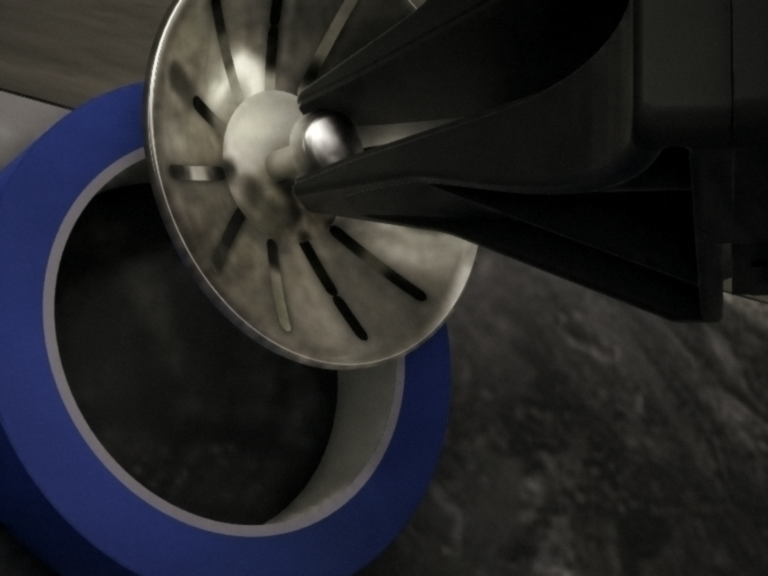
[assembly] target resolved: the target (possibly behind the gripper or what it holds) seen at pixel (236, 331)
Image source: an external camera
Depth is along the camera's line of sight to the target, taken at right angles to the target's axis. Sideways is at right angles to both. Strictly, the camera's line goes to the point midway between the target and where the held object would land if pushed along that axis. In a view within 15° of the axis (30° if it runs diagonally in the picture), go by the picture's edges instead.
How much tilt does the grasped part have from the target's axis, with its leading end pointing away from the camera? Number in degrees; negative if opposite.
-4
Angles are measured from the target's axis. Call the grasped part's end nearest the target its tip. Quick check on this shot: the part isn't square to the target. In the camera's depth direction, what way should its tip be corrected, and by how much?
Away from the camera, 4°
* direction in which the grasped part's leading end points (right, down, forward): [-0.67, 0.16, 0.72]
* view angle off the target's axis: 33 degrees
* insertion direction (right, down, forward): [-0.57, 0.26, 0.78]
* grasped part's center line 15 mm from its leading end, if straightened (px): [319, 144]
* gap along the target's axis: 13.9 mm
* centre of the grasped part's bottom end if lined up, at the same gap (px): [273, 313]
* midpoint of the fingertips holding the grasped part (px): [301, 155]
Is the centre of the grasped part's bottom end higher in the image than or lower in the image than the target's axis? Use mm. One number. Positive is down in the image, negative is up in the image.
-24.1
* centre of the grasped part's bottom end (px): [277, 169]
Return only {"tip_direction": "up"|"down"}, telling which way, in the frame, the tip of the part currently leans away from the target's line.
{"tip_direction": "up"}
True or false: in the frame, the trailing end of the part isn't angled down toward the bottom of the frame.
False
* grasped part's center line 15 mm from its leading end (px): [327, 152]
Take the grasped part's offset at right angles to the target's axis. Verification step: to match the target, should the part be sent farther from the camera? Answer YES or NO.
NO
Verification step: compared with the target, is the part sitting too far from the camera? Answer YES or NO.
YES
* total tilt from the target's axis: 9 degrees
